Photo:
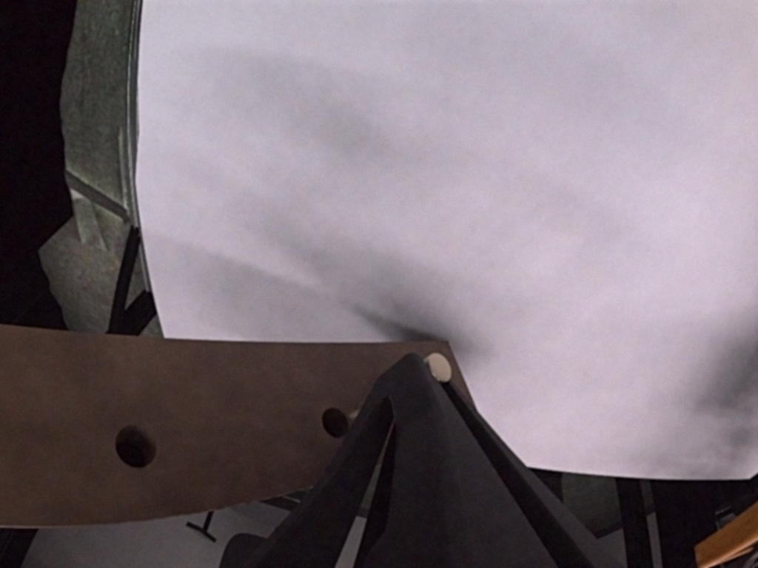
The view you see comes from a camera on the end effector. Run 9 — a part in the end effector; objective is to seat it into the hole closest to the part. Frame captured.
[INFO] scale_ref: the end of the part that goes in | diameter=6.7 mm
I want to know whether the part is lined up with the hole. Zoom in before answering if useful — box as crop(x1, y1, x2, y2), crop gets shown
crop(290, 370, 390, 470)
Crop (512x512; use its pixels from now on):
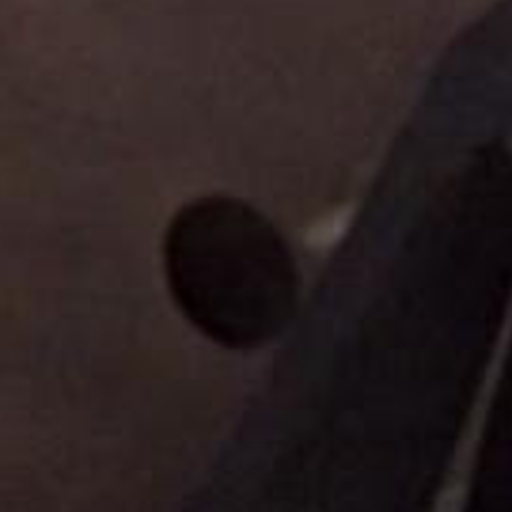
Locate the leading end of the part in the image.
(325, 221)
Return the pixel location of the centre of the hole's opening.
(232, 271)
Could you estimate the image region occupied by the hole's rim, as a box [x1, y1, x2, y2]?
[162, 193, 299, 351]
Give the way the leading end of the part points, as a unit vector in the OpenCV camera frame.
[-0.59, 0.53, 0.61]
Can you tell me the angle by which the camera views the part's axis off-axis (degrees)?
37
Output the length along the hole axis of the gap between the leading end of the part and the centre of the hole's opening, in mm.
10
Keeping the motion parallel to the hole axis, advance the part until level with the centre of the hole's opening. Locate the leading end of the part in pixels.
(235, 266)
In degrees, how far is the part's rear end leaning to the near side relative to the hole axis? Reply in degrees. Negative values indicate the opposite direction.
5
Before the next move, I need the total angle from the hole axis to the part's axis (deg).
5
